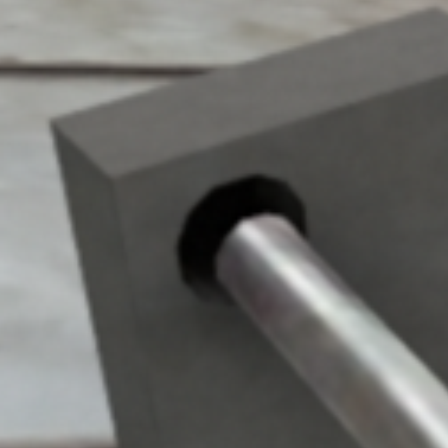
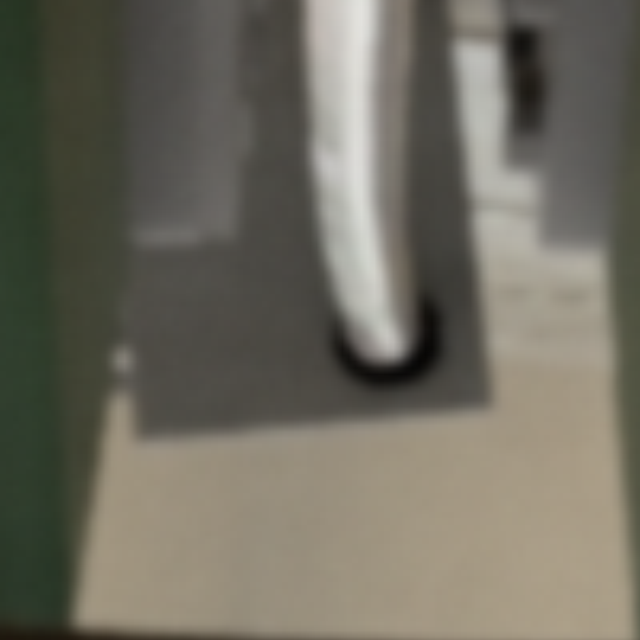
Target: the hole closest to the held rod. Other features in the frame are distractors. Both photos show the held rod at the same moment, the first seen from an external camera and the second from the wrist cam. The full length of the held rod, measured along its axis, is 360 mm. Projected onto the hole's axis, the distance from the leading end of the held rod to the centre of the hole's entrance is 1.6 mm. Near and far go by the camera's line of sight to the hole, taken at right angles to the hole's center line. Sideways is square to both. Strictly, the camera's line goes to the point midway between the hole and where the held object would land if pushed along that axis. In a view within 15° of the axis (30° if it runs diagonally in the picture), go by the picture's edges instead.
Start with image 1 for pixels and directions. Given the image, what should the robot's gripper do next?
Swing the held rod's tail end 8.2 degrees toward the top of the picture and 7.3 degrees toward the viewer, pivoting on its leading end. Then guide it straight in.
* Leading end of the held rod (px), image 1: [255, 253]
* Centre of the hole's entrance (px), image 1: [243, 241]
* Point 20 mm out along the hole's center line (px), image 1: [336, 321]
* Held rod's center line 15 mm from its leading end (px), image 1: [319, 337]
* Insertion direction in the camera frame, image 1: [-0.44, -0.50, 0.74]
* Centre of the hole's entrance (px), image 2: [388, 334]
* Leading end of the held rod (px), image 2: [383, 327]
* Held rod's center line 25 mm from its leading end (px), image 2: [385, 274]
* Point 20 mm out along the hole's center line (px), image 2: [386, 322]
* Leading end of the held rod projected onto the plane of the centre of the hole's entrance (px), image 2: [383, 328]
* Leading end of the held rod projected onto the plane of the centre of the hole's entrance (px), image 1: [248, 247]
